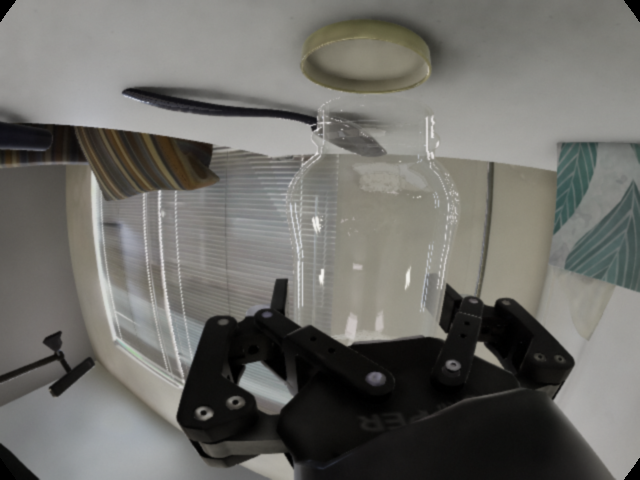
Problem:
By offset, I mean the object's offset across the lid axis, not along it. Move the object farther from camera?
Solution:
No

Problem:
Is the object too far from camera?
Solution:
Yes

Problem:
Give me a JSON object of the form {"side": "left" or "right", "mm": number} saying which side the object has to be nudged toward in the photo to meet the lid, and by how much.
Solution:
{"side": "left", "mm": 4.9}

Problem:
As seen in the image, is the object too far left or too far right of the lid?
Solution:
Too far right

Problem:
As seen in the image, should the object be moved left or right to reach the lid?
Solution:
Left
